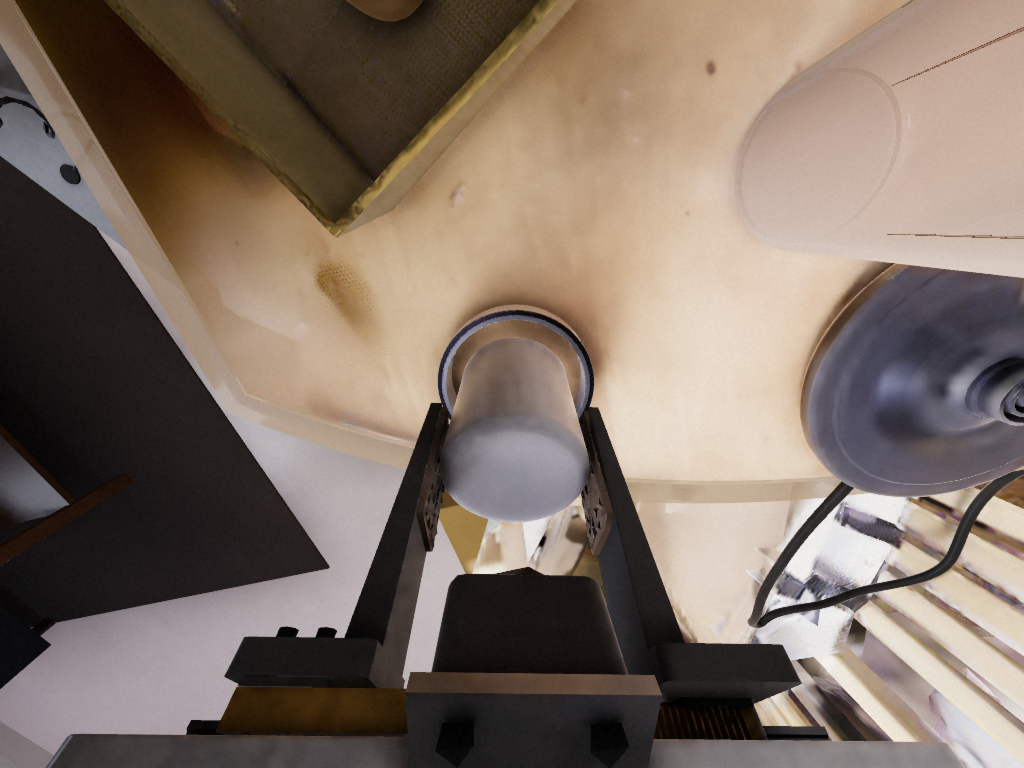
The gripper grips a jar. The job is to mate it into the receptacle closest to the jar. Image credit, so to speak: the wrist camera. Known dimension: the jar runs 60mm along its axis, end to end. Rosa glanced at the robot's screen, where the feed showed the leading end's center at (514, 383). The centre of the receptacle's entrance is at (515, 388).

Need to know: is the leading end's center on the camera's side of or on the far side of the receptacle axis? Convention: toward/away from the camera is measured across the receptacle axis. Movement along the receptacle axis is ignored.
Camera's side
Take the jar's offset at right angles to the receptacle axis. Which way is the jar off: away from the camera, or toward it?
toward
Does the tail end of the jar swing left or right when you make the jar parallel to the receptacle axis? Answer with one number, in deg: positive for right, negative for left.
-1
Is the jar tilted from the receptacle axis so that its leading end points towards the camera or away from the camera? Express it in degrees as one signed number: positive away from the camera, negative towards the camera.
-10
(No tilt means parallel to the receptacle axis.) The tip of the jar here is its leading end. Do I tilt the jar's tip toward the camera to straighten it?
No.
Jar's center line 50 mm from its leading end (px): (514, 458)
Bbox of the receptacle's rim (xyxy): [446, 320, 584, 446]
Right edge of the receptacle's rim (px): (584, 391)
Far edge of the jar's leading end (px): (512, 423)
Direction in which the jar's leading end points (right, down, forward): [0.01, -0.55, 0.84]
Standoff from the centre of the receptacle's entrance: 0.73 cm
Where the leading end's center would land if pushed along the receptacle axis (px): (514, 377)
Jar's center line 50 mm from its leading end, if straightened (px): (511, 439)
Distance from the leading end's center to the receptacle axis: 0.60 cm
